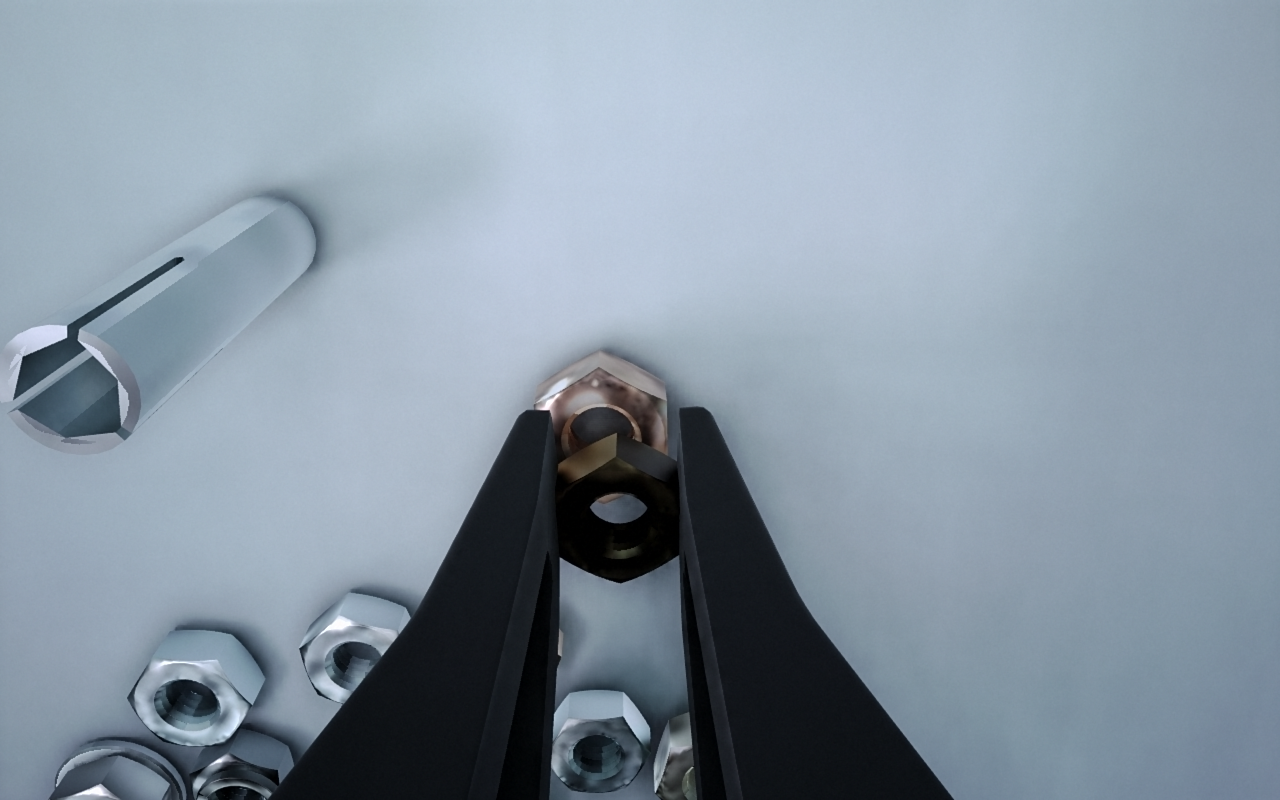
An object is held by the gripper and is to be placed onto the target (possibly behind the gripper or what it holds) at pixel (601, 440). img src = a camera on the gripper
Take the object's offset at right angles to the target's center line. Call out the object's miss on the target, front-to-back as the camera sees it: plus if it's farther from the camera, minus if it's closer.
+5.6 mm
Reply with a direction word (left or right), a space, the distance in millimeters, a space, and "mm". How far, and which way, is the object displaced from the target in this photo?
right 2.1 mm
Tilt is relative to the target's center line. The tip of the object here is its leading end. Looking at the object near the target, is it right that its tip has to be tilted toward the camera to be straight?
No
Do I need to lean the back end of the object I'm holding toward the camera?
Yes.
